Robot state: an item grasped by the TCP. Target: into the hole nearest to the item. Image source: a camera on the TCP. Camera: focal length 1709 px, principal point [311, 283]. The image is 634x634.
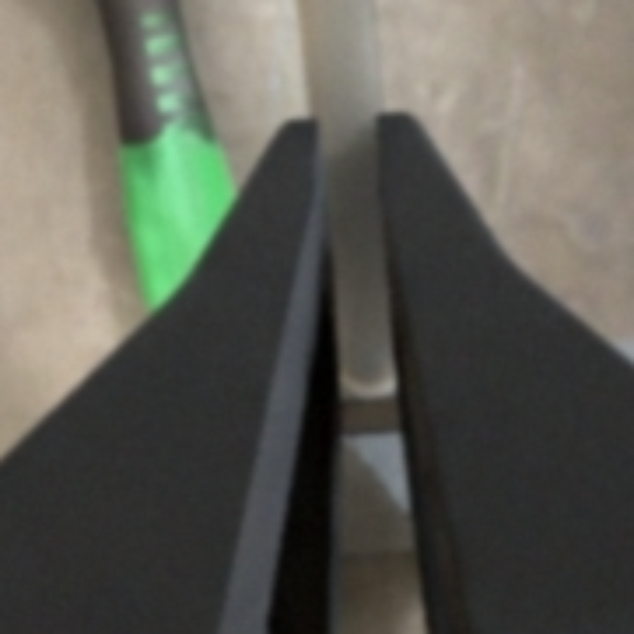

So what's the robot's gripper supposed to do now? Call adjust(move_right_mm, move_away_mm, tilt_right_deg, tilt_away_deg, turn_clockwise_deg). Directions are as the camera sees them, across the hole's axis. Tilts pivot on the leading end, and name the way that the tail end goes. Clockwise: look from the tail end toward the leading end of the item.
adjust(0.2, 2.2, -1, 1, 0)
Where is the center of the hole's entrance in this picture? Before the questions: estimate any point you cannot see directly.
[377, 415]
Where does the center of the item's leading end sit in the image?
[373, 396]
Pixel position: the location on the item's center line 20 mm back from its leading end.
[356, 220]
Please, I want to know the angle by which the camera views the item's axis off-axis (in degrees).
51°
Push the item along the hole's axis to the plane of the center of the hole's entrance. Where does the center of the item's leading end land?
[377, 430]
